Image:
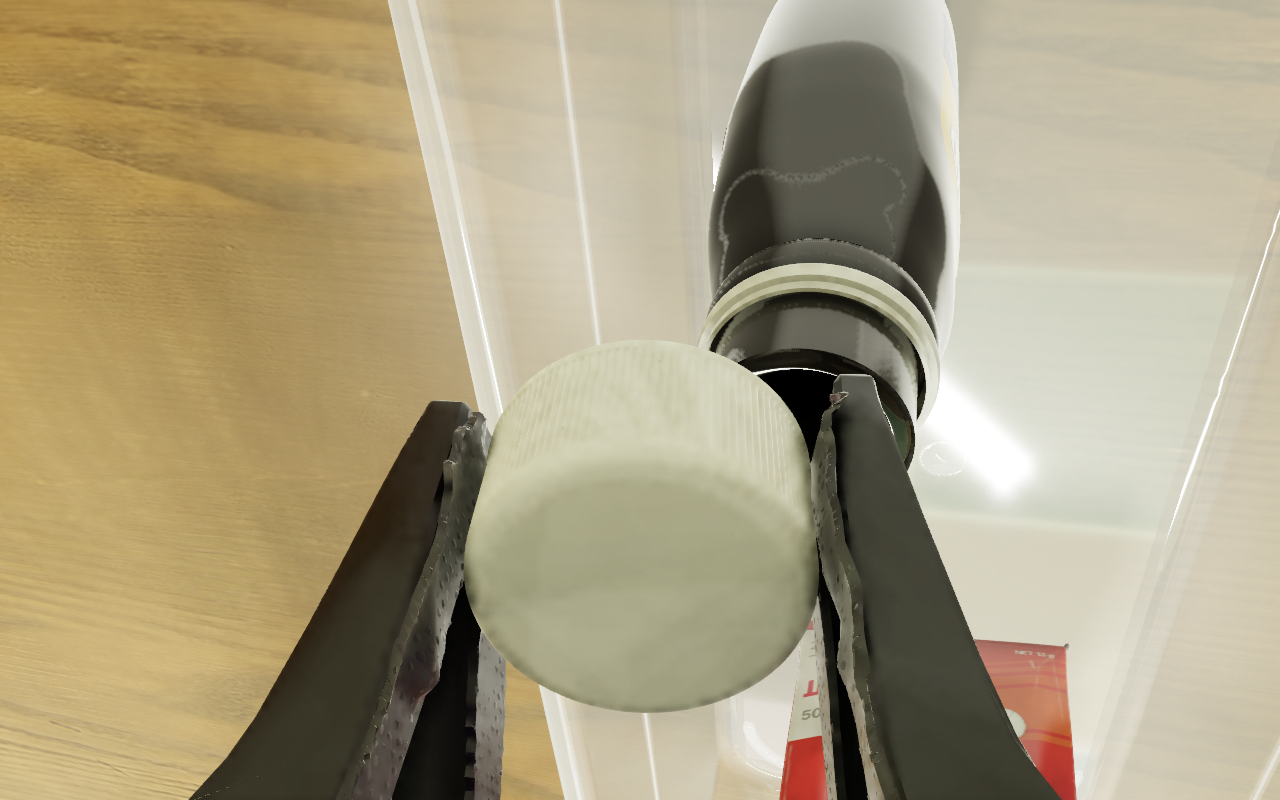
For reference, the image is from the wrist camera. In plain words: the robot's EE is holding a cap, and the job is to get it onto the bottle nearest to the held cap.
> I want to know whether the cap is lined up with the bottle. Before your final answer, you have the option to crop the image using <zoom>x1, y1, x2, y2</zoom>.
<zoom>390, 50, 1140, 800</zoom>
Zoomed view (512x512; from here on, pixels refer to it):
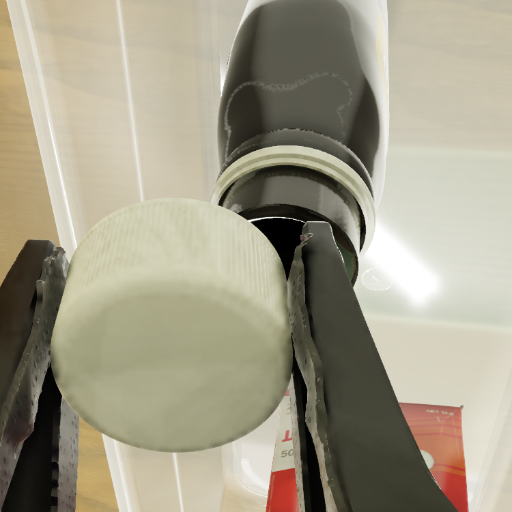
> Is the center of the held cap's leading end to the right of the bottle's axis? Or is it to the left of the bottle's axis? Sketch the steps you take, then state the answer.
Leading end at (176, 292), bottle at (281, 266)
Gap along the axis ≈ 21.1 mm
Pushed straight on, it lands at (206, 203)
Its miss has a component of 88.7 px left
Scale that way ≈ 6.25 px/mm
Offset = 88.7 / 6.25 = 14.2 mm
Answer: Left
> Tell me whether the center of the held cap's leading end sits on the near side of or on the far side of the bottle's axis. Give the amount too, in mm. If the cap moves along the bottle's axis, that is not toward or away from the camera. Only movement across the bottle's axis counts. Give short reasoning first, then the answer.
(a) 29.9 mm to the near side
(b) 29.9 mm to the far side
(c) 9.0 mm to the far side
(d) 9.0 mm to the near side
Leading end at (176, 292), bottle at (281, 266)
Gap along the axis ≈ 21.1 mm
Pushed straight on, it lands at (206, 203)
Its miss has a component of 44.0 px to the near side
Scale that way ≈ 4.87 px/mm
Offset = 44.0 / 4.87 = 9.0 mm
Answer: d
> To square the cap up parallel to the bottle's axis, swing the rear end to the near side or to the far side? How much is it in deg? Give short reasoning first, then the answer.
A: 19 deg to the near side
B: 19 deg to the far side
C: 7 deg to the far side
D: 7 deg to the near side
Leading end at (176, 292)
10 mm back along its center line: (172, 341)
If it were straight, that would be at (158, 345)
The difference has a component of 6.9 px to the near side
At about 5.43 px/mm, that's 6.9 / 5.43 = 1.3 mm
Its rear end leans asin(1.3 / 10) = 7° that way, so its leading end points to the far side
Answer: C
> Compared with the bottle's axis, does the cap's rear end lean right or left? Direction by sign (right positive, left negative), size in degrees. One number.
9
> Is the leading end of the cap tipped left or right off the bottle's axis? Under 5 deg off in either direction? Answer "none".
Left
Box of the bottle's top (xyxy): [208, 205, 359, 320]
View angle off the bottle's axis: 40 deg
